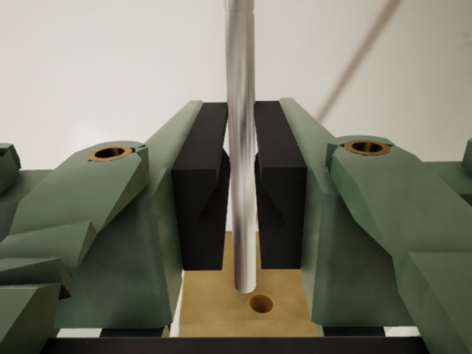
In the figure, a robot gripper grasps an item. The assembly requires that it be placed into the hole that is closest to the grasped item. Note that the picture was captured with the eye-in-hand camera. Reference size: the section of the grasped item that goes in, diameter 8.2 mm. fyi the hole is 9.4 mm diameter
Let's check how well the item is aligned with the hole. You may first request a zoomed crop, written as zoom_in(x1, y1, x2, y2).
zoom_in(180, 200, 320, 340)
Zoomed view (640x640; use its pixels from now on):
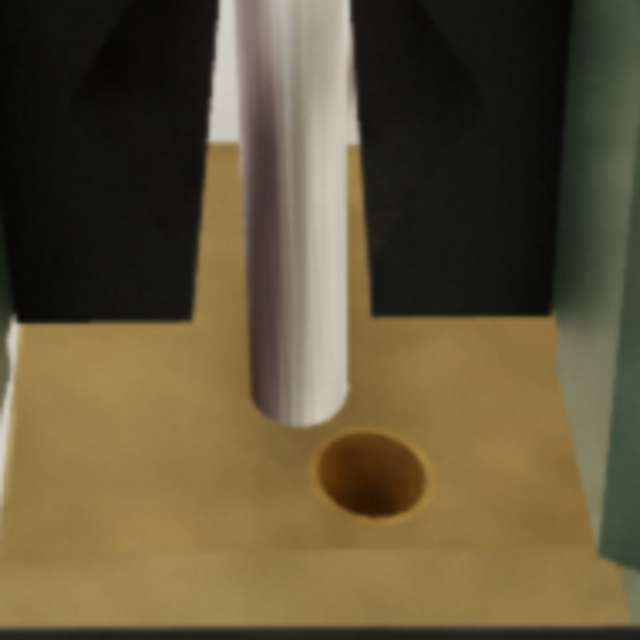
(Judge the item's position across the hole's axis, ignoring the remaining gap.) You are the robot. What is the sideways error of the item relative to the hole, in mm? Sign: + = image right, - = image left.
-7.0 mm
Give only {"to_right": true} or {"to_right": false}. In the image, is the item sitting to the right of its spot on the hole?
{"to_right": false}
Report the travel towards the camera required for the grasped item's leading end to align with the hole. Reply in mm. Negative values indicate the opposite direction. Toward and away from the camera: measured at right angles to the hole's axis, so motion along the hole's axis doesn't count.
0.1
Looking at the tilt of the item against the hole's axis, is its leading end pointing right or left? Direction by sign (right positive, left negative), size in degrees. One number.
5
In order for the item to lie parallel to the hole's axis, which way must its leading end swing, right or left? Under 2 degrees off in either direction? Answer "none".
Left
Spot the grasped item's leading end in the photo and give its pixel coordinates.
(298, 393)
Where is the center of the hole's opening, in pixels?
(371, 473)
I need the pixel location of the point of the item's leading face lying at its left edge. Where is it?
(250, 389)
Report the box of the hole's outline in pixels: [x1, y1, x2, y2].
[317, 433, 426, 517]
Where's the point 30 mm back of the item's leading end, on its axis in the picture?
(291, 94)
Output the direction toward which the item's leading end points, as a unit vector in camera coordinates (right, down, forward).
[0.03, 0.90, 0.44]
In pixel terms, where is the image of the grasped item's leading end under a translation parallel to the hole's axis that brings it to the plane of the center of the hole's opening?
(291, 460)
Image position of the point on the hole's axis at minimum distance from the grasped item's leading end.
(380, 406)
